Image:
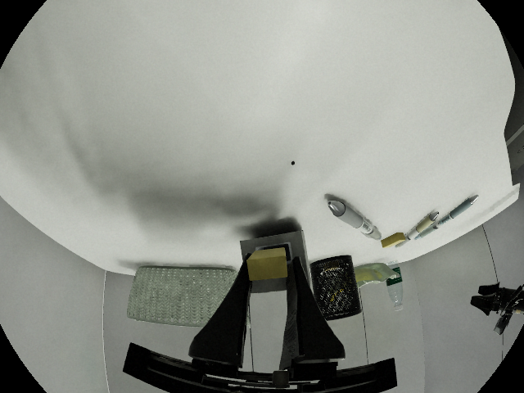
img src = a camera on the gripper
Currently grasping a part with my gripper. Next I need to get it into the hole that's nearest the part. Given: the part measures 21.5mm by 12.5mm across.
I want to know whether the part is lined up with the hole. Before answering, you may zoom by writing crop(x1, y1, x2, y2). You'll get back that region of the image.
crop(220, 210, 320, 310)
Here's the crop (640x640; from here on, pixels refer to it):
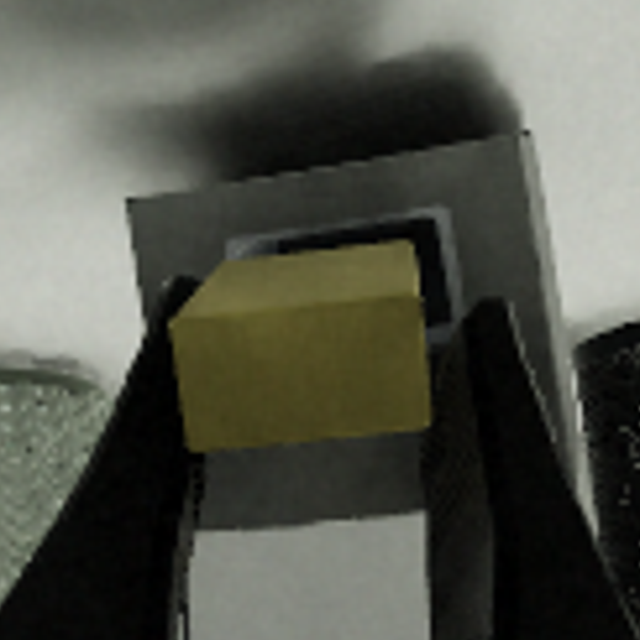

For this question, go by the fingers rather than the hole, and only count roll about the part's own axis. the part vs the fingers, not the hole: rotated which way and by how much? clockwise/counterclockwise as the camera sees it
counterclockwise, 12°

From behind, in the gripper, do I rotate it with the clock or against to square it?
with

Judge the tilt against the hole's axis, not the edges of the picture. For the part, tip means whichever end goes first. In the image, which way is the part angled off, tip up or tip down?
Tip up

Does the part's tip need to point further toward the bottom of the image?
Yes

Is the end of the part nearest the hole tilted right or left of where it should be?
left

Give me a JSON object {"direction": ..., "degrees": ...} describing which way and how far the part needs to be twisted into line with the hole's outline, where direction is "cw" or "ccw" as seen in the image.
{"direction": "ccw", "degrees": 3}

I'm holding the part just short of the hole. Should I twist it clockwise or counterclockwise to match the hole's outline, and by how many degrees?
Counterclockwise, 3 degrees.
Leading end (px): [321, 304]
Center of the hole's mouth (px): [344, 293]
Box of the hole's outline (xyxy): [235, 214, 456, 368]
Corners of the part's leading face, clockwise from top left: [217, 260], [413, 238], [426, 347], [231, 368]
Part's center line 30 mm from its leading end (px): [303, 370]
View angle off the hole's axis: 12°
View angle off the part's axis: 12°
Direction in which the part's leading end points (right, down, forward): [0.09, 0.11, 0.99]

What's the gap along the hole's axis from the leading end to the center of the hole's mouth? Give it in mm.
Can't tell exactly from nearly end-on: roughly 3 to 19 mm. A look from the side would help.
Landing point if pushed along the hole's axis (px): [339, 295]
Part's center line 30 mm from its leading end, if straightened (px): [249, 340]
